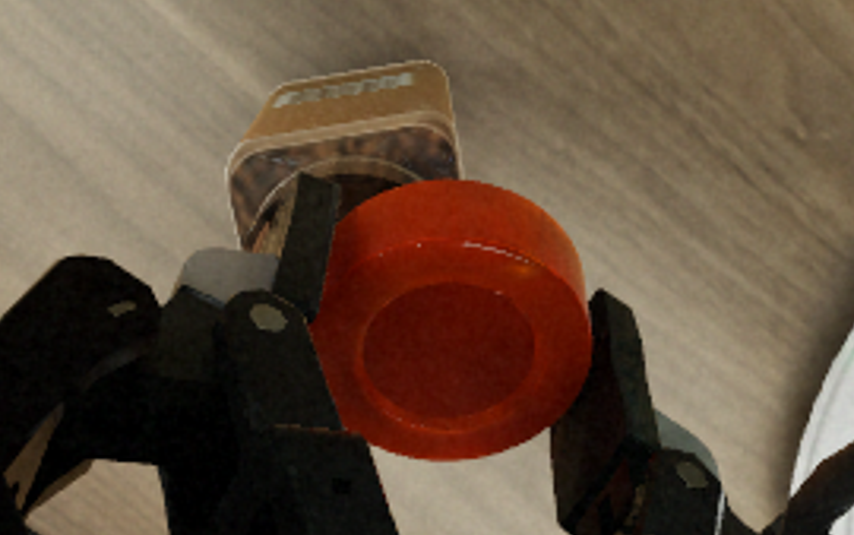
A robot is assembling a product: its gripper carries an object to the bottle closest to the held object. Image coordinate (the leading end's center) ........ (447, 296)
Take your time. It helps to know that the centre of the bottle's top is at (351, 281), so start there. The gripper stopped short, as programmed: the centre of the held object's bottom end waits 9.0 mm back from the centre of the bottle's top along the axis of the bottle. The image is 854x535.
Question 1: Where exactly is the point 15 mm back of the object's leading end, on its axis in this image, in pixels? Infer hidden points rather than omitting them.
(449, 354)

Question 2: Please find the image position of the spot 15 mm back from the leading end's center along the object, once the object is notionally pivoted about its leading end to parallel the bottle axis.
(449, 327)

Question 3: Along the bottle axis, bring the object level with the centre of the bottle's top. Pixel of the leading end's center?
(446, 279)

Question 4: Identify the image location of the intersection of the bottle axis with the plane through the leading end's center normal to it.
(348, 298)

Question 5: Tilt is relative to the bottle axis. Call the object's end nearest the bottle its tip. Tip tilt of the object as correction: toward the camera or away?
As correction, the tip should be tilted 18° away from the camera.

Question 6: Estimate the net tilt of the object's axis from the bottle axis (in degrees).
18°
